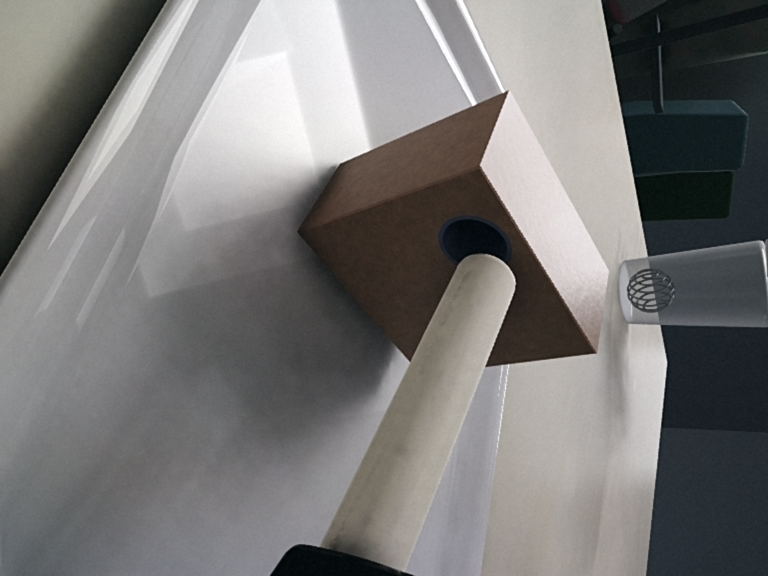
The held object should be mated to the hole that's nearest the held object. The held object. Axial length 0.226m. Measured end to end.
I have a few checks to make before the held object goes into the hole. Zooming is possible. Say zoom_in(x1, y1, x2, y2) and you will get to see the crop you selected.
zoom_in(340, 190, 630, 480)
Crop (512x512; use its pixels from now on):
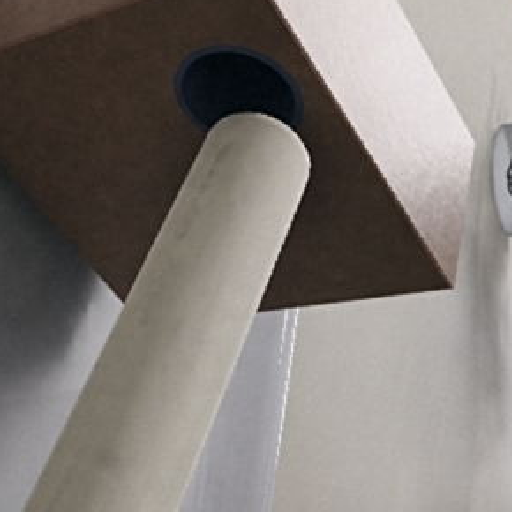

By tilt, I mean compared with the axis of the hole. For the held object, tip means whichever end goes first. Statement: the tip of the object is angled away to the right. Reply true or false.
true

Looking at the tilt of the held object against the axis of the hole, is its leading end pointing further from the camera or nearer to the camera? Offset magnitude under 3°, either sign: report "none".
none

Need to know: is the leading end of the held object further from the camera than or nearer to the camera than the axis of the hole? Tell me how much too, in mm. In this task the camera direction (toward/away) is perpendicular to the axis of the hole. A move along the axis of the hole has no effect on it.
1 mm further

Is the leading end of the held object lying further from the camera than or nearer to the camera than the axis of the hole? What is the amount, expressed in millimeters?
1 mm further
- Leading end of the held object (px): [262, 145]
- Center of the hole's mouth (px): [237, 97]
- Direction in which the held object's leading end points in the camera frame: [0.40, -0.68, 0.62]
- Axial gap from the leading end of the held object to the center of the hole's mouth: 6 mm
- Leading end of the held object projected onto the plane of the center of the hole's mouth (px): [272, 114]
